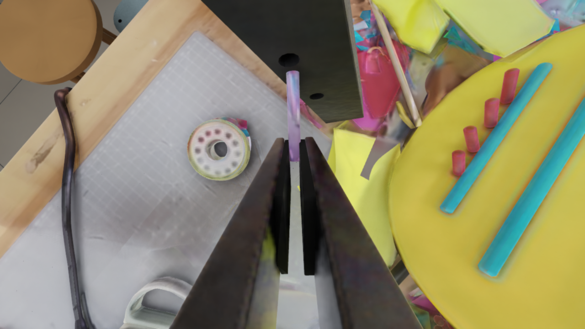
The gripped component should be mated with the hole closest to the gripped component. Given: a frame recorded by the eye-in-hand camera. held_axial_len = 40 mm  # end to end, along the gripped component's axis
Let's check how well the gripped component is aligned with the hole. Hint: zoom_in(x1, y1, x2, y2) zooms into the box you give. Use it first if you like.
zoom_in(240, 40, 340, 140)
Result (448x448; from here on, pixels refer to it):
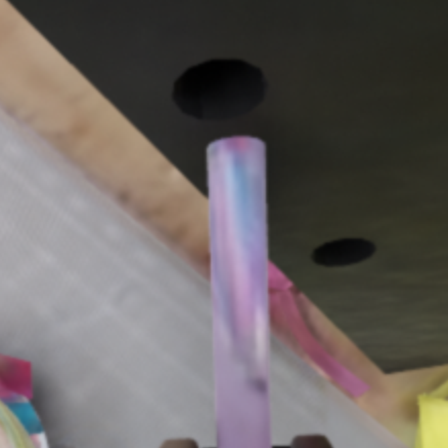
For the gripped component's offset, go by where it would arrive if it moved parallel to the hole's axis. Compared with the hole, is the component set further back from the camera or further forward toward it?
Further back
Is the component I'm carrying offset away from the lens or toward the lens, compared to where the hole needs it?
It's offset away from the lens.
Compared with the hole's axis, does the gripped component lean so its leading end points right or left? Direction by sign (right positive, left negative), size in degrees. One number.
+1.0
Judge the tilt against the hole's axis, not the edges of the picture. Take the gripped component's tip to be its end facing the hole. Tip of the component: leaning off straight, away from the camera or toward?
Toward
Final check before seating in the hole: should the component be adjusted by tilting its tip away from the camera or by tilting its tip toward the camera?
It should be adjusted by tilting its tip 10.8° away from the camera.
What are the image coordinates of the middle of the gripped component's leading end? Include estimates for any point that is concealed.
(235, 145)
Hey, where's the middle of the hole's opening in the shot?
(219, 91)
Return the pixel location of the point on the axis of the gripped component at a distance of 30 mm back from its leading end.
(244, 445)
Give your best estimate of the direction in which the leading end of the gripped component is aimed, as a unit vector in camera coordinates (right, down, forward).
[-0.03, -0.99, -0.14]
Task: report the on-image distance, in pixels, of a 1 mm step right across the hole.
10.3
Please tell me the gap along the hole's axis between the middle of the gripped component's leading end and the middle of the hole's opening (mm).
3.3 mm
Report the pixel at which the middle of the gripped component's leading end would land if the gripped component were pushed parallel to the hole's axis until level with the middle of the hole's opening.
(234, 113)
